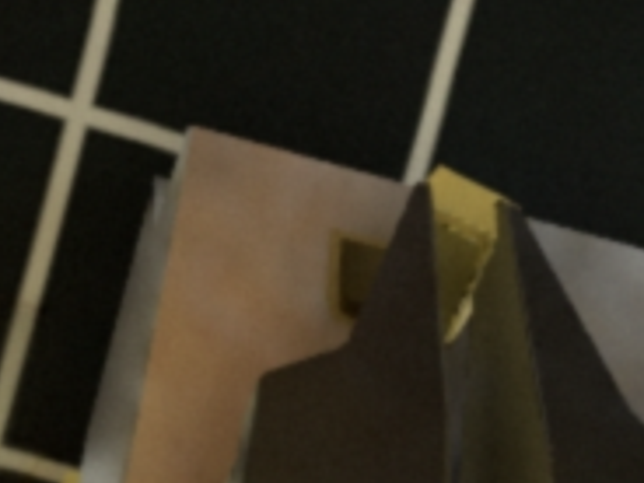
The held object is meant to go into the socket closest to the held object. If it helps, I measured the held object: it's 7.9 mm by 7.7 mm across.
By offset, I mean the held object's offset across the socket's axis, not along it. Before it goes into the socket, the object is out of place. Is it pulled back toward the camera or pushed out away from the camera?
Pulled back
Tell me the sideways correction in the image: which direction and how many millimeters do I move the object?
Left, 3 mm
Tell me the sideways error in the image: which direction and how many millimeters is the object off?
Right, 3 mm
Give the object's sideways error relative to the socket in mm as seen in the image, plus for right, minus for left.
+3 mm
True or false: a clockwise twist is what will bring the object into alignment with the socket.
False
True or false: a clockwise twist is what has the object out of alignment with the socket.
True
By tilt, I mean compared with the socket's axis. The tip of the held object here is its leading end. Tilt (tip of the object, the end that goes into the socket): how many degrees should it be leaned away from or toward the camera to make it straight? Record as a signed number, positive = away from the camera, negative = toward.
4.9°
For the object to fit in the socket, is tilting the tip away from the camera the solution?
Yes
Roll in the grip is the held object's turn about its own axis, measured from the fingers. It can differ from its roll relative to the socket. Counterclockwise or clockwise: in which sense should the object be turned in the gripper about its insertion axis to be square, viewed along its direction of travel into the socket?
Counterclockwise
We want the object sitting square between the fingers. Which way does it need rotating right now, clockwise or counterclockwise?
It needs rotating counterclockwise, by 21.9°.
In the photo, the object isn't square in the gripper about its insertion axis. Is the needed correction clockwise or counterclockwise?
Counterclockwise
